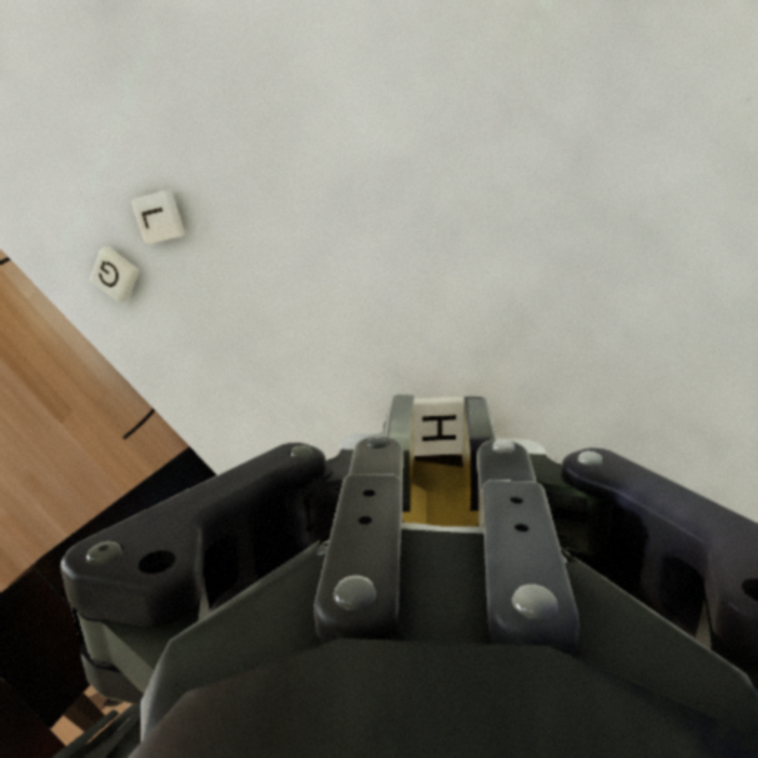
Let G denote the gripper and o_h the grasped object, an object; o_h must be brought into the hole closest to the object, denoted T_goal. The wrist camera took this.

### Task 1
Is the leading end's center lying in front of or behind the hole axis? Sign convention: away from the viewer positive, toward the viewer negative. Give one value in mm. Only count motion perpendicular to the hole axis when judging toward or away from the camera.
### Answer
+3.0

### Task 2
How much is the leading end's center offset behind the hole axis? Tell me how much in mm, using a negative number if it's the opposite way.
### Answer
+3.0

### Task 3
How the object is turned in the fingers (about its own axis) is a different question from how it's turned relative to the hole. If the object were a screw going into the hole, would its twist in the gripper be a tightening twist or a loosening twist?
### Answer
It would be a loosening twist of 8.4 degrees.

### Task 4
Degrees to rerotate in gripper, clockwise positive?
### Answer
+8.4°

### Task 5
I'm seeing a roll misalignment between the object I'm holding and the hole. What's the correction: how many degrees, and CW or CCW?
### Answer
19.8° CW

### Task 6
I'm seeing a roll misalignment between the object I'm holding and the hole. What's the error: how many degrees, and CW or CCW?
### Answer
19.8° CCW

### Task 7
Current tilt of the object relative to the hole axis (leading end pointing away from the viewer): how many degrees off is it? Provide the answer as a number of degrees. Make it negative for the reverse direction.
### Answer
-0.6

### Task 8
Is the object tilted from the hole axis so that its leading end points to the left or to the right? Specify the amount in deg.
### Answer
right, 1.2°

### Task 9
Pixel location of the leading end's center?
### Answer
[438, 452]

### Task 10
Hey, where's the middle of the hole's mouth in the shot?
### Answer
[440, 458]

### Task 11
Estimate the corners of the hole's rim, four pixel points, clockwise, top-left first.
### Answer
[411, 449], [474, 457], [471, 467], [406, 458]

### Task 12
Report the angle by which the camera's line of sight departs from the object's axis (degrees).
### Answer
62.3°

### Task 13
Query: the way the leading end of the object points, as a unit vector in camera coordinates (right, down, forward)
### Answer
[0.03, 0.94, 0.34]

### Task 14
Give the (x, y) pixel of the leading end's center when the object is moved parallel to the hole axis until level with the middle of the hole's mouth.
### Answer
[438, 453]

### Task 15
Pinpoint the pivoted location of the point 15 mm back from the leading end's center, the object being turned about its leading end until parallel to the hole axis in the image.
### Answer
[440, 411]
